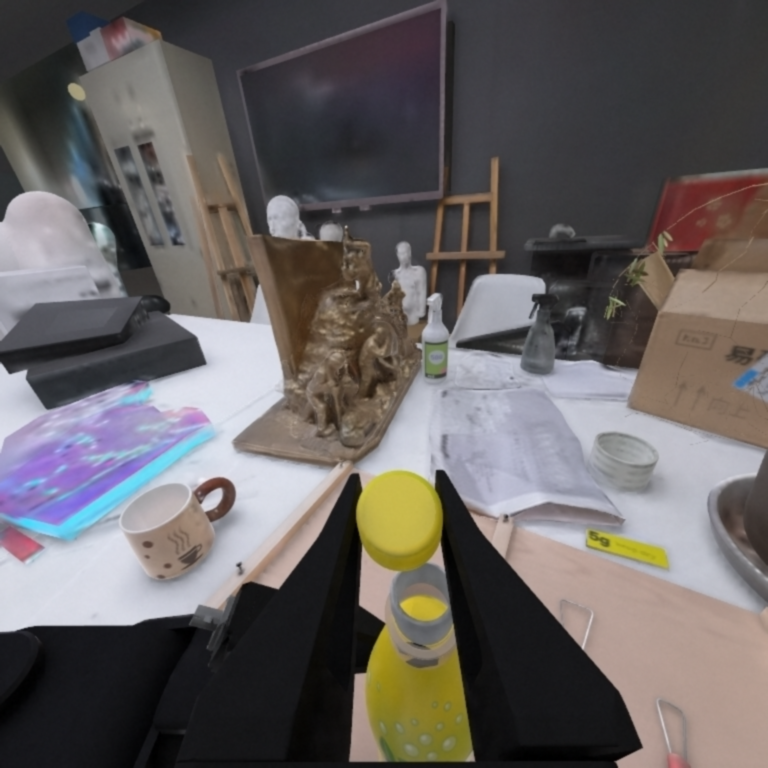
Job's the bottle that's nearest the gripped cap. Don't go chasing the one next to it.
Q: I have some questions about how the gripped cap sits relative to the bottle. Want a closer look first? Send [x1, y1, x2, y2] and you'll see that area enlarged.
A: [270, 460, 540, 730]
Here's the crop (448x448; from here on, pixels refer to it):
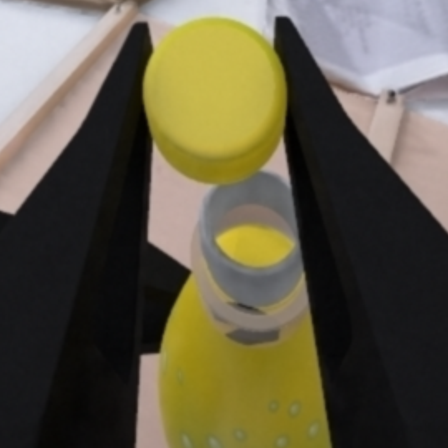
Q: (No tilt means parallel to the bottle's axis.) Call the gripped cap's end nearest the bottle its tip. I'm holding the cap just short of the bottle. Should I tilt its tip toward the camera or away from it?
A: Toward the camera.
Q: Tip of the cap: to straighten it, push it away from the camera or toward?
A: Toward
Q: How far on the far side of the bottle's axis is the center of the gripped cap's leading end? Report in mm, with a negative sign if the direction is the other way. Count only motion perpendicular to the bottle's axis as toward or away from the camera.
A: 8.5
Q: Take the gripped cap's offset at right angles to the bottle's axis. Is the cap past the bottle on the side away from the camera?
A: Yes
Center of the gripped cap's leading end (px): (216, 108)
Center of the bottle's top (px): (253, 215)
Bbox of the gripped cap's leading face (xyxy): [149, 43, 284, 185]
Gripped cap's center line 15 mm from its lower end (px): (214, 86)
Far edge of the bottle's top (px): (249, 164)
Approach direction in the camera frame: [0.07, 0.88, 0.47]
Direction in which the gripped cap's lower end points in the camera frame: [0.07, 0.65, 0.76]
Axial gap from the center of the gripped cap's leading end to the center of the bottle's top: 27.4 mm
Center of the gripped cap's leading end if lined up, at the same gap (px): (252, 142)
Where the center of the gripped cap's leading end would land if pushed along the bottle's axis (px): (221, 181)
